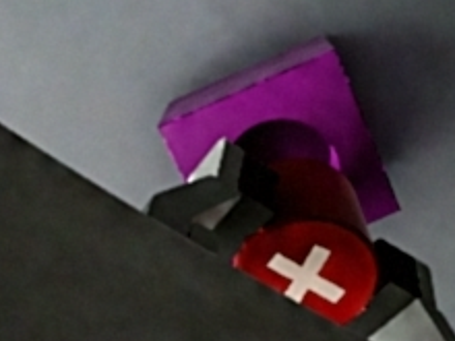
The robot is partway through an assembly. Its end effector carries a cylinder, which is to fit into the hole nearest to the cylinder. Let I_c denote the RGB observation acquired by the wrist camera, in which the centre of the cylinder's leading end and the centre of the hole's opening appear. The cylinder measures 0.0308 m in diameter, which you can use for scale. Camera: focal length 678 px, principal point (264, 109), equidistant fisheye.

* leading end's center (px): (297, 212)
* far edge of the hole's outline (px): (292, 229)
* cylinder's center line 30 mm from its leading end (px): (307, 279)

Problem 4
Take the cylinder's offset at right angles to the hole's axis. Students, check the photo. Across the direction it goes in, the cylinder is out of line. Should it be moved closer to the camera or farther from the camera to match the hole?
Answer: Closer

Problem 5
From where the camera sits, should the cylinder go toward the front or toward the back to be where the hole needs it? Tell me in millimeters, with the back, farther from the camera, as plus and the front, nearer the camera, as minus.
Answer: -6 mm

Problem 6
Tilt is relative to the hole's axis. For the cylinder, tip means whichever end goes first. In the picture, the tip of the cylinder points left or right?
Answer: right

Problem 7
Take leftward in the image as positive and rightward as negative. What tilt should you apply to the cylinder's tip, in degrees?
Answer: 2°
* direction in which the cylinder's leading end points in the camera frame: [-0.03, -0.33, 0.94]
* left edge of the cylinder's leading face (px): (236, 224)
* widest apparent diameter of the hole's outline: 118 px
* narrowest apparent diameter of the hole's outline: 111 px

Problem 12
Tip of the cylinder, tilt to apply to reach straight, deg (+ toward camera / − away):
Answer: -7°

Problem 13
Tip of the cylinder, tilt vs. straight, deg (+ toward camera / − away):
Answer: 7°
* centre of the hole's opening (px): (281, 176)
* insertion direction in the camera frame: [-0.04, -0.22, 0.98]
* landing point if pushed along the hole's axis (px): (293, 195)
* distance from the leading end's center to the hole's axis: 6 mm
